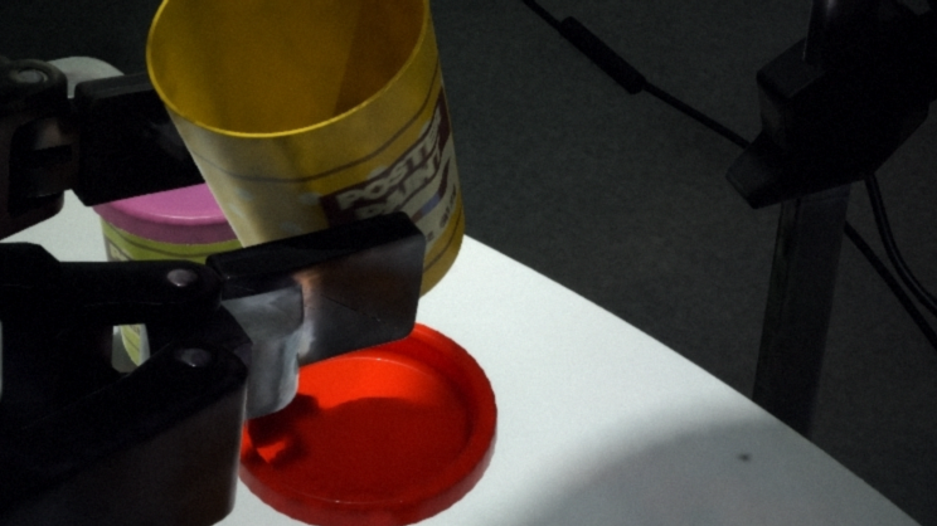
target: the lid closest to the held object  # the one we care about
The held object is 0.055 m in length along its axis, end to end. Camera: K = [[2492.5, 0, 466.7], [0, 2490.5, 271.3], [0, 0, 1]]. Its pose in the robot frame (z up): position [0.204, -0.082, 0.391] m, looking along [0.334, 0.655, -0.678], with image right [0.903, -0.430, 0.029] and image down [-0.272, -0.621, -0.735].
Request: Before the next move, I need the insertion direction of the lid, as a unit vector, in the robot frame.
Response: [0.00, 0.00, -1.00]

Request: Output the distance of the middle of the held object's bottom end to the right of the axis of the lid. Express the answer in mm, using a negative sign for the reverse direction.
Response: 0.3

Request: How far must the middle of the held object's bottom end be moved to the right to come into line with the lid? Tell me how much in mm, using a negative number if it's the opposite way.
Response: -0.3

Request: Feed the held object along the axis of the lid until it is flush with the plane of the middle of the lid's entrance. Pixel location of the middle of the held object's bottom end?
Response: [362, 403]

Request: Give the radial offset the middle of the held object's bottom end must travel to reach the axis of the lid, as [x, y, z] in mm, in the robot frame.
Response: [-0.6, -0.5, 0.0]

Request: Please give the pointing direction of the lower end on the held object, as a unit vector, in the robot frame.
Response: [0.26, 0.05, -0.97]

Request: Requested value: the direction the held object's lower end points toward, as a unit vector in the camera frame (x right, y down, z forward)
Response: [0.18, 0.61, 0.77]

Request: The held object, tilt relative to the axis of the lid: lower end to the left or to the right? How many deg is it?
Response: right, 12°

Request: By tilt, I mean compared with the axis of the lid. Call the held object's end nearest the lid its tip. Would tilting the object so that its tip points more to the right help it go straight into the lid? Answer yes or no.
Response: no

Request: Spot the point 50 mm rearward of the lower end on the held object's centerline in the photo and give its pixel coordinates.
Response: [294, 50]

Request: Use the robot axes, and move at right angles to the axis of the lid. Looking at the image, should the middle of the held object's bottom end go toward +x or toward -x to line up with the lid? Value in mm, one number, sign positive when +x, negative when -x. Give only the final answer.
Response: -0.6

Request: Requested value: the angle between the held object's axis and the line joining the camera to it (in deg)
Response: 41°

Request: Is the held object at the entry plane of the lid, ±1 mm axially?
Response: no

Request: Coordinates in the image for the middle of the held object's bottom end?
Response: [362, 242]

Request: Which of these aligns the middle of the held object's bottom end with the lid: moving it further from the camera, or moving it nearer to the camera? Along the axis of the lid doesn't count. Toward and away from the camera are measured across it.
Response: nearer

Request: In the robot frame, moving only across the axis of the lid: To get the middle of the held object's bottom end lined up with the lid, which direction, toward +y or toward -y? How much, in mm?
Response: -y, 0.5 mm

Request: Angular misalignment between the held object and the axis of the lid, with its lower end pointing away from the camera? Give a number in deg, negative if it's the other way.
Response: 9

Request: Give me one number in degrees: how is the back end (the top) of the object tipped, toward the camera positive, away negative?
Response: +9°
